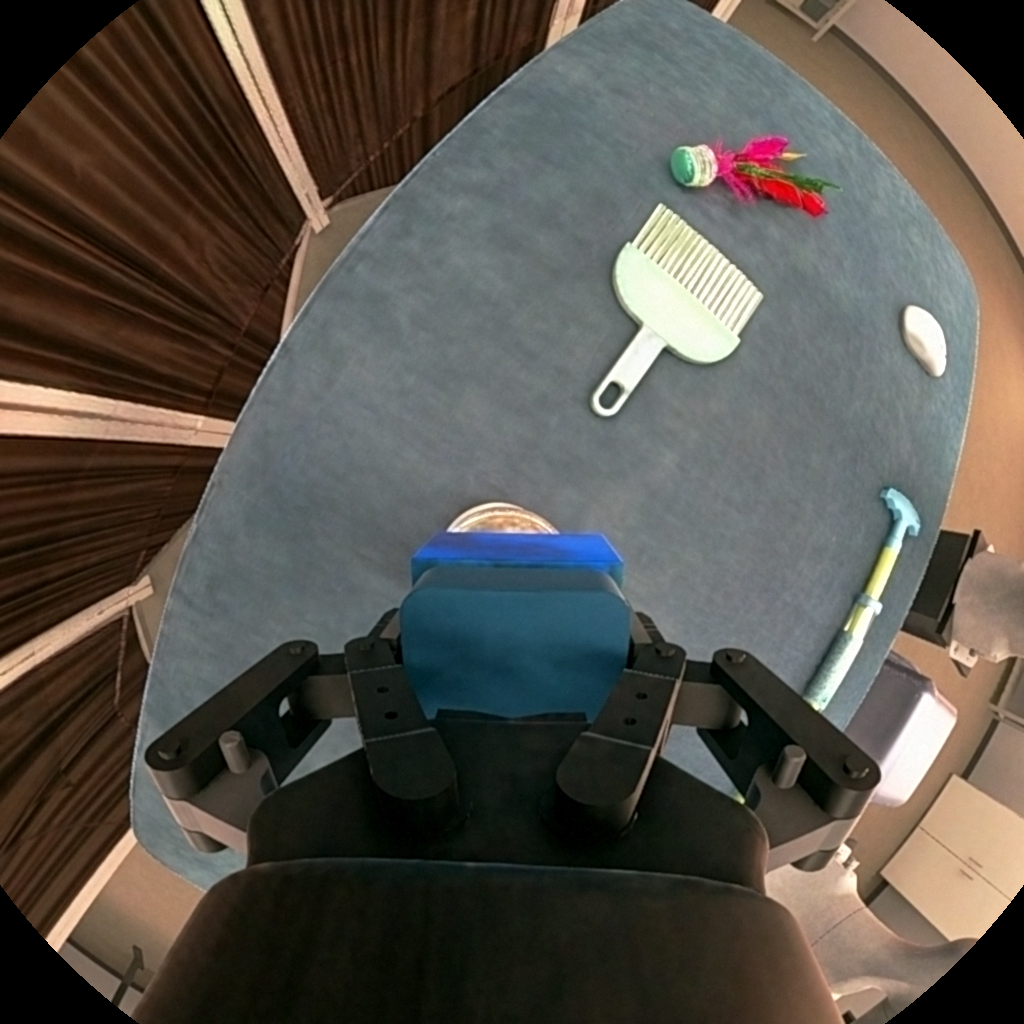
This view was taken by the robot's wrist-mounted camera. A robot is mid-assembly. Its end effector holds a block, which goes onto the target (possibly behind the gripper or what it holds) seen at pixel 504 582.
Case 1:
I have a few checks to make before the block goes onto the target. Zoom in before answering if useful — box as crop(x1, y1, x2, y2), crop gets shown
crop(260, 350, 630, 720)
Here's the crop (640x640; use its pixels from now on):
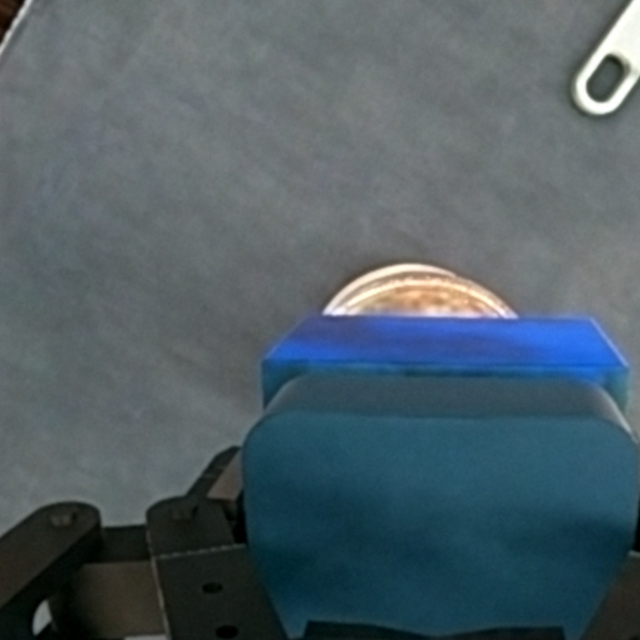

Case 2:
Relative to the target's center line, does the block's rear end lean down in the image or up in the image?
Down

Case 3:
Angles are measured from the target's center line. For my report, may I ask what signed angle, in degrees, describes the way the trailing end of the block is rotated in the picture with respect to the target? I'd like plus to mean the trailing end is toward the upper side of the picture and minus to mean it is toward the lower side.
-4°

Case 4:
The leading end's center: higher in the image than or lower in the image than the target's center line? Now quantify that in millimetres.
8.5 mm higher

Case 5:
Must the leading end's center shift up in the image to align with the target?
No

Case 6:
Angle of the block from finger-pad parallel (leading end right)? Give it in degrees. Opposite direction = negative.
0

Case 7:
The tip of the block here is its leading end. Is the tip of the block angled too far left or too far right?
Too far right

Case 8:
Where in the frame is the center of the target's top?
(422, 401)

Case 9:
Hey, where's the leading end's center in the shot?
(447, 452)

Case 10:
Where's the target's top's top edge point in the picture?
(421, 273)

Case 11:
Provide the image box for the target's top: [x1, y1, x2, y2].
[294, 274, 546, 518]

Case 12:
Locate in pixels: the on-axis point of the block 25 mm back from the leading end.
(444, 502)

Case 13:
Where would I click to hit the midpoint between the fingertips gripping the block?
(444, 475)

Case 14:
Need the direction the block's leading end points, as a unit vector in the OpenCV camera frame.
[0.04, -0.16, 0.99]

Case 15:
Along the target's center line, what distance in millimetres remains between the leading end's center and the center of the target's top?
76.6 mm

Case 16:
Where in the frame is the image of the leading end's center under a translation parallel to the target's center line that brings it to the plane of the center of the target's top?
(418, 376)
